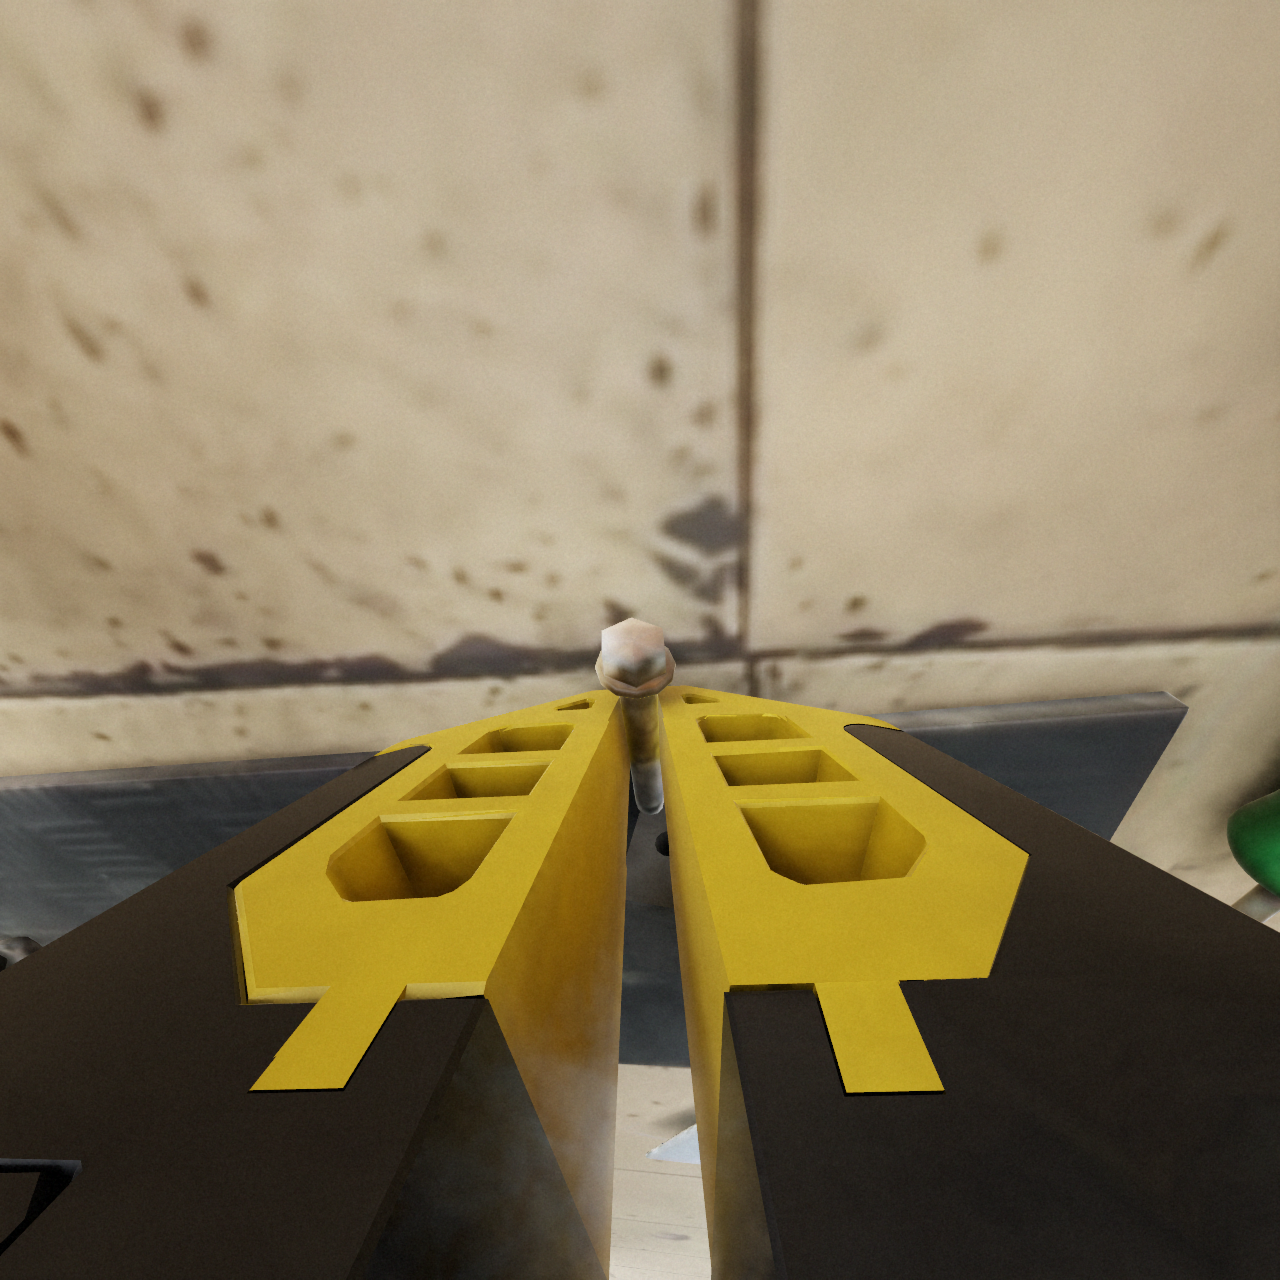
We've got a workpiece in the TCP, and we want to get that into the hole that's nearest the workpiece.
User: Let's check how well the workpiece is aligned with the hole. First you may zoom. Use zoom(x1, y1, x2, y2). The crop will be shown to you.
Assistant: zoom(560, 640, 810, 890)
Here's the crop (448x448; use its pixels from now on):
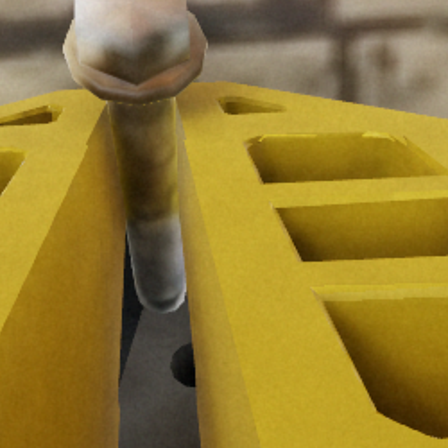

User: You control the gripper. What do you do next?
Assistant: Swing the workpiece's rear end 3° left and 16° away from the camera, pivoting on its leading end. Move the workpiece 2.3 mm right and 3.0 mm towards the camera. Then slide it straight in.

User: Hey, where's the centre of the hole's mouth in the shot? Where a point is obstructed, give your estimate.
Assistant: (196, 364)

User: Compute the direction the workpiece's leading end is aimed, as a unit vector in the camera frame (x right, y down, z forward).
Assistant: [0.06, 0.68, 0.73]

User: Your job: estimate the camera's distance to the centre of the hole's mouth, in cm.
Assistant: 11.6 cm

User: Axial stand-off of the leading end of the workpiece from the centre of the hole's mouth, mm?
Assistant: 11.7 mm

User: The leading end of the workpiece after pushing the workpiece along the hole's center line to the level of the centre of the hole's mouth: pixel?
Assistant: (174, 348)

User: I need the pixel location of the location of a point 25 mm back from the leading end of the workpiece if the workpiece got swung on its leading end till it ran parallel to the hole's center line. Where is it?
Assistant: (125, 138)
